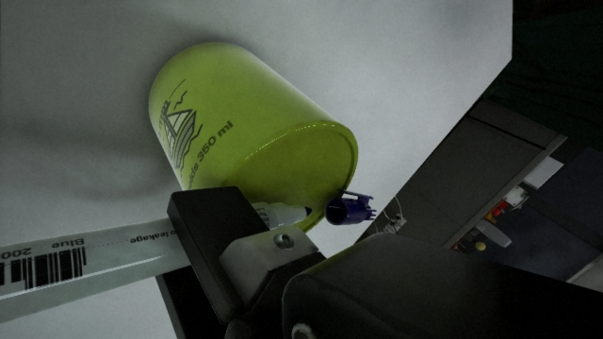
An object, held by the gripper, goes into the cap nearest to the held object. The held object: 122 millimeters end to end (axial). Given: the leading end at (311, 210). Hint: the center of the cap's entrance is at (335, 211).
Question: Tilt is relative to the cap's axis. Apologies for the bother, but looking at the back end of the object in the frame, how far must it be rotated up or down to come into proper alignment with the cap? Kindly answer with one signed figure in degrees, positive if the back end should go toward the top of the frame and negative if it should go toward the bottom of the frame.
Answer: +9°
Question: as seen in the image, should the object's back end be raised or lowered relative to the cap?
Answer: it should be raised.
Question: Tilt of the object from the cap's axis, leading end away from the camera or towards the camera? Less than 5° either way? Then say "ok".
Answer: ok
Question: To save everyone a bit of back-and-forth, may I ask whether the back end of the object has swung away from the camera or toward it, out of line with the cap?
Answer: Away
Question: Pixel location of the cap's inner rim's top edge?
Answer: (335, 198)
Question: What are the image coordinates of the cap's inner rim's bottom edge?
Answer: (335, 223)
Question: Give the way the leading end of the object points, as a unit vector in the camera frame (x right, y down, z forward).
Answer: [0.67, -0.03, 0.74]
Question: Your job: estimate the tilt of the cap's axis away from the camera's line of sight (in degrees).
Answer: 31°
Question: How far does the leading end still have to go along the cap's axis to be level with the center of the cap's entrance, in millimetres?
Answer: 23.0 mm
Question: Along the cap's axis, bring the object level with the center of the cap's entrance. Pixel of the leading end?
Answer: (336, 210)
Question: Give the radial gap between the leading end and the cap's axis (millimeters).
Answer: 0.3 mm
